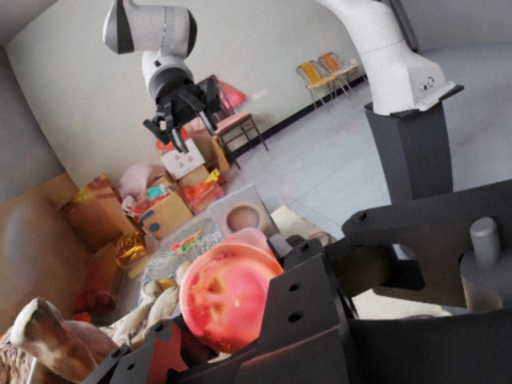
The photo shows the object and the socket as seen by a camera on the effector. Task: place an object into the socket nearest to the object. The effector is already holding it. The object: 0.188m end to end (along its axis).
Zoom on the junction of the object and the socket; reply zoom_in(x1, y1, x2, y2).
zoom_in(160, 180, 330, 350)
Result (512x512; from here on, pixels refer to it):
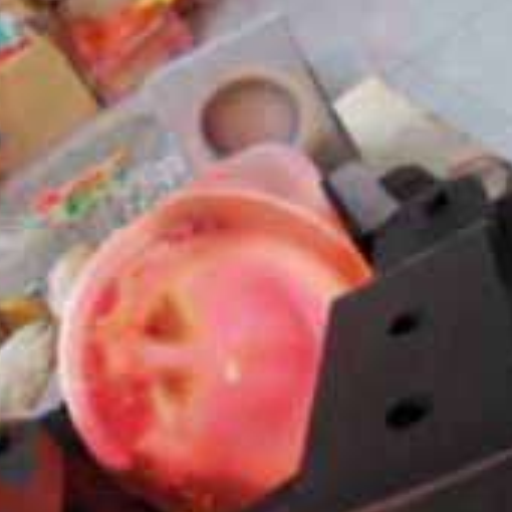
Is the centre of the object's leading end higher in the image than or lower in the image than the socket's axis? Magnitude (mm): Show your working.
Leading end at [270, 195], socket at [252, 129]
Gap along the axis ≈ 10.0 mm
Pushed straight in, it lands at [269, 187]
Its miss has a component of 59.1 px down in the image
Scale that way ≈ 2.67 px/mm
Offset = 59.1 / 2.67 = 22.1 mm
Final answer: lower, 22.1 mm
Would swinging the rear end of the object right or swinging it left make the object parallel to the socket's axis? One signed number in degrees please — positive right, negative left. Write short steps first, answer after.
Leading end at [270, 195]
50 mm back along its center line: [266, 210]
If it were straight, that would be at [279, 243]
The difference has a component of 12.4 px left
At about 3.49 px/mm, that's 12.4 / 3.49 = 3.6 mm
Its rear end leans asin(3.6 / 50) = 4° that way, so its leading end points right
Final answer: +4
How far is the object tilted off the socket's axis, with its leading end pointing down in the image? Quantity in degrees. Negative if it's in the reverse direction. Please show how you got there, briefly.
Leading end at [270, 195]
50 mm back along its center line: [266, 210]
If it were straight, that would be at [279, 243]
The difference has a component of 31.4 px up in the image
At about 3.28 px/mm, that's 31.4 / 3.28 = 9.6 mm
Its rear end leans asin(9.6 / 50) = 11° that way, so its leading end points down in the image
Final answer: +11
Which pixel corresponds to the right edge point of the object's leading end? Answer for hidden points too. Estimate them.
[323, 194]
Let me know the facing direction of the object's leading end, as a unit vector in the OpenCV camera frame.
[0.00, 0.12, 0.99]
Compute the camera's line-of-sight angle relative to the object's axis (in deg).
5 degrees
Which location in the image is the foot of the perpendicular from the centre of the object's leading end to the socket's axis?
[252, 134]
